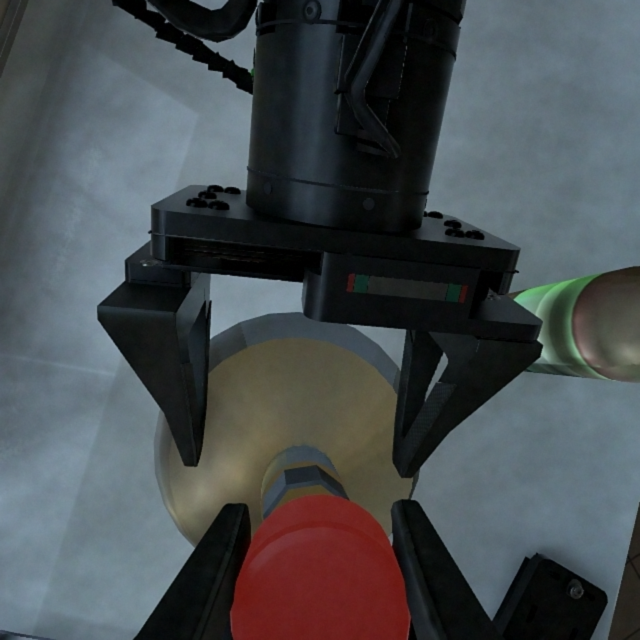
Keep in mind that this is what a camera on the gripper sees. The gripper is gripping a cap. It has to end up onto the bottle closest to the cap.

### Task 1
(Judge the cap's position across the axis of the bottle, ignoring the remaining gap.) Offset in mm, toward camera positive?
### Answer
3 mm
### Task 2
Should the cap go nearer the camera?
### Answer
No
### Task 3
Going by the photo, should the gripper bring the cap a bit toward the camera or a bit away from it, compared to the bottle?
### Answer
A bit away from the camera, 3 mm.
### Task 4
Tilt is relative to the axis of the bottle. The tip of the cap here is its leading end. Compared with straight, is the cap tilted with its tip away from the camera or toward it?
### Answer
It's tilted with its tip away from the camera.
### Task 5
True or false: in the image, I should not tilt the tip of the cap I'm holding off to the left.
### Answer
False
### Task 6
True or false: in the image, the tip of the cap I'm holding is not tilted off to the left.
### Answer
True
